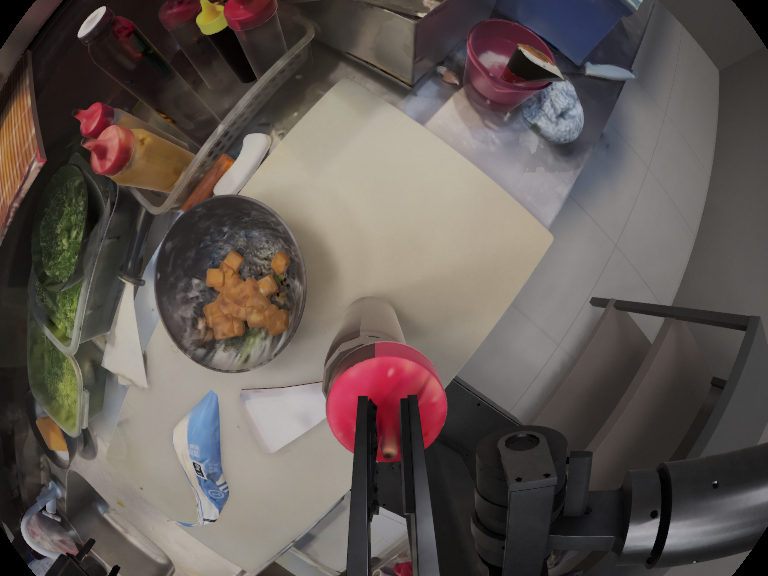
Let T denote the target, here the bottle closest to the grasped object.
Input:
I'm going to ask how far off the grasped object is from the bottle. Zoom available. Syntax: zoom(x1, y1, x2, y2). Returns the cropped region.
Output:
zoom(260, 240, 500, 480)
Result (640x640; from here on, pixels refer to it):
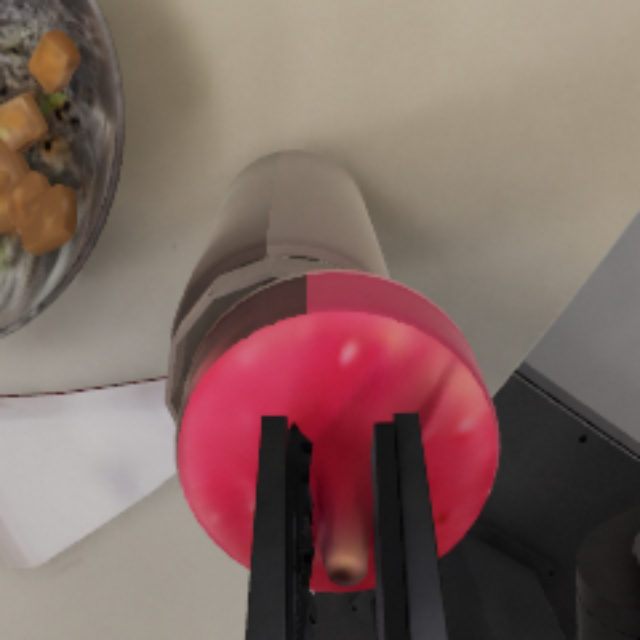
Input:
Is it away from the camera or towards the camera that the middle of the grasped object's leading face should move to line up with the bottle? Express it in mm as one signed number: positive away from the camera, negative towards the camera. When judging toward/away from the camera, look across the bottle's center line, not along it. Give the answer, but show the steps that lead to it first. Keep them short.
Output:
Leading end at (334, 415), bottle at (287, 391)
Gap along the axis ≈ 16.8 mm
Pushed straight on, it lands at (332, 387)
Its miss has a component of 4.1 px towards the camera
Scale that way ≈ 4.19 px/mm
Offset = 4.1 / 4.19 = 1.0 mm
Answer: 1.0
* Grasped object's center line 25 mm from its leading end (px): (338, 470)
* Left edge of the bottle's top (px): (164, 388)
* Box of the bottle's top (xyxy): [164, 272, 409, 498]
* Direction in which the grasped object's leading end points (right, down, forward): [-0.02, -0.05, 1.00]
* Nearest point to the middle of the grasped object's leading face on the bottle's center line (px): (285, 420)
